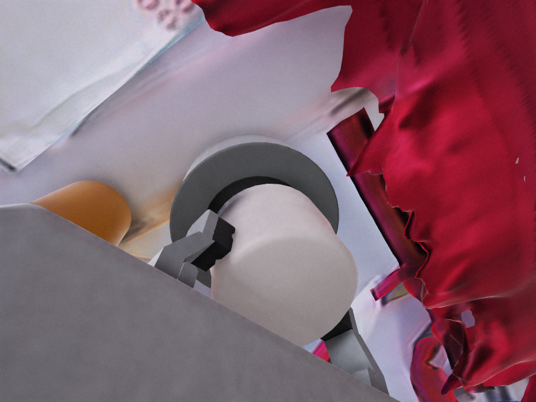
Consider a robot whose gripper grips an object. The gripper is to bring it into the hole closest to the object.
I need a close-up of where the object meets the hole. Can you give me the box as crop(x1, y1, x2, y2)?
crop(150, 100, 390, 340)
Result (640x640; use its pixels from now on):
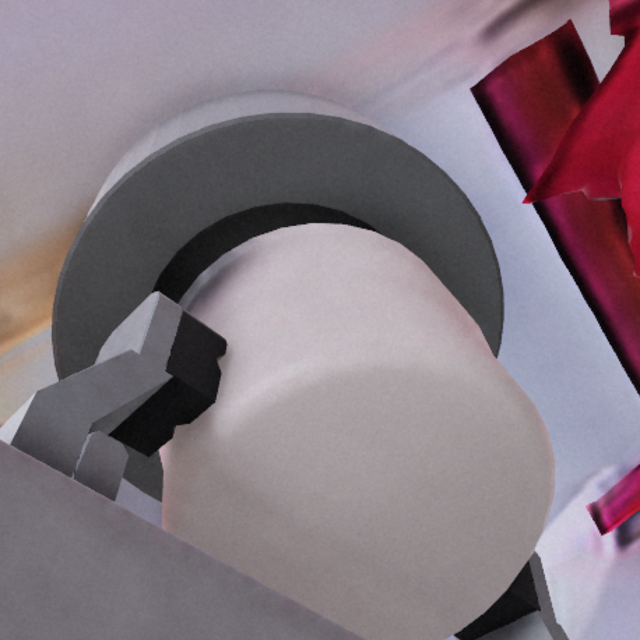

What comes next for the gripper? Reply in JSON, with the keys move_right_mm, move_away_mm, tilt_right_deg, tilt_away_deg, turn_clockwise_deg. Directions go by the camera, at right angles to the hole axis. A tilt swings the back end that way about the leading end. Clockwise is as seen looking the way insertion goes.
{"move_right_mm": -4.4, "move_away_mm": 1.1, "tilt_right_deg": -1, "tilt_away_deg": -2, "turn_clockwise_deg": 0}

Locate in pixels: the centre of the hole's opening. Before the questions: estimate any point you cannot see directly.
[288, 341]

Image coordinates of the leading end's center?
[314, 367]

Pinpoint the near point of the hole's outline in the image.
[248, 208]

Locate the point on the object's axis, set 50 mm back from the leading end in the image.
[364, 509]

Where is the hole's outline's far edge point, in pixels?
[322, 457]

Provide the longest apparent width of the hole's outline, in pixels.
286 px

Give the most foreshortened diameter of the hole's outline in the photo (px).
257 px

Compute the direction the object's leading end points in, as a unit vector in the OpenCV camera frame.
[-0.17, -0.37, 0.91]

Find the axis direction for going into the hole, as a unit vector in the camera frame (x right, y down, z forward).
[-0.15, -0.34, 0.93]

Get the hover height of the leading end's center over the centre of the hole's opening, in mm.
19.2 mm

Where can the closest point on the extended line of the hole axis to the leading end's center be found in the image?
[297, 376]

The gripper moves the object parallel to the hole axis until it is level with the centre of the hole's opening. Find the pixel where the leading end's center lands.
[303, 333]

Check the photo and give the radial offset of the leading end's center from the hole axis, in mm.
4.6 mm
